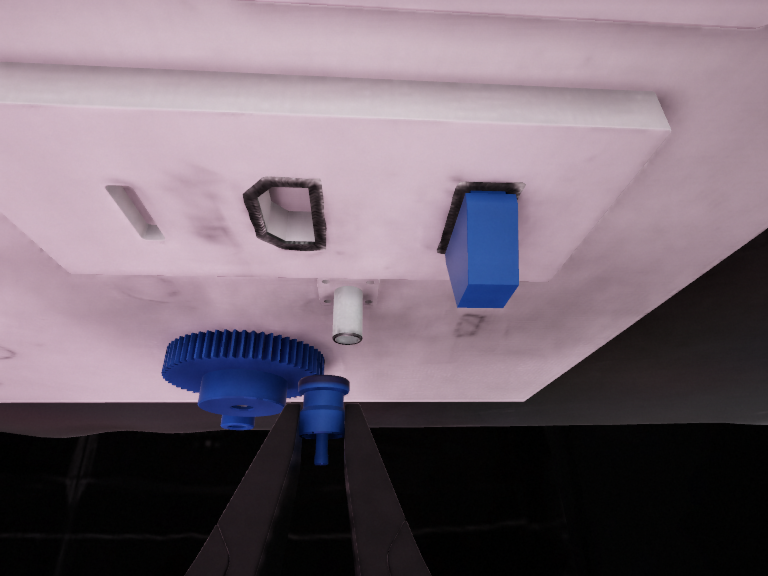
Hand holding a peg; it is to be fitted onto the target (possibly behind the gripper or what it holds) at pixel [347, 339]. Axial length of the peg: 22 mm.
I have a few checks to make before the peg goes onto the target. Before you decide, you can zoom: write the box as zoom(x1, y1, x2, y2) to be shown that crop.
zoom(220, 330, 410, 520)
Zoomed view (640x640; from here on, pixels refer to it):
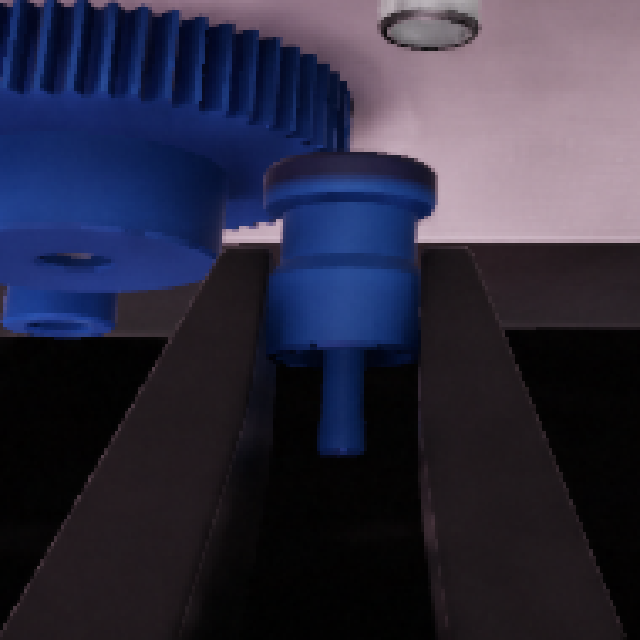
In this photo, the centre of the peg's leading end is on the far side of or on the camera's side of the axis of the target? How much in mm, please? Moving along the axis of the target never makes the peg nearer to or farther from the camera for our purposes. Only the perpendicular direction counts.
8.4 mm to the far side
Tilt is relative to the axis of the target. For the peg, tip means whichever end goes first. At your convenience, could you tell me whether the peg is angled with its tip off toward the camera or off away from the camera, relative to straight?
Toward
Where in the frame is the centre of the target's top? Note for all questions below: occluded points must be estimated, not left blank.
(429, 33)
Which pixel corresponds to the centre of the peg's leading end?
(351, 171)
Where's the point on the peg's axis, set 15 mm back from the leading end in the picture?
(344, 358)
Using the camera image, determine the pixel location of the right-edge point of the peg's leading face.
(437, 171)
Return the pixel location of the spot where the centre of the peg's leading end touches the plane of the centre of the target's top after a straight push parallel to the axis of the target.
(356, 67)
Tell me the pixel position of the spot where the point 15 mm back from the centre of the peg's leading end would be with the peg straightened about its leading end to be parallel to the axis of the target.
(343, 357)
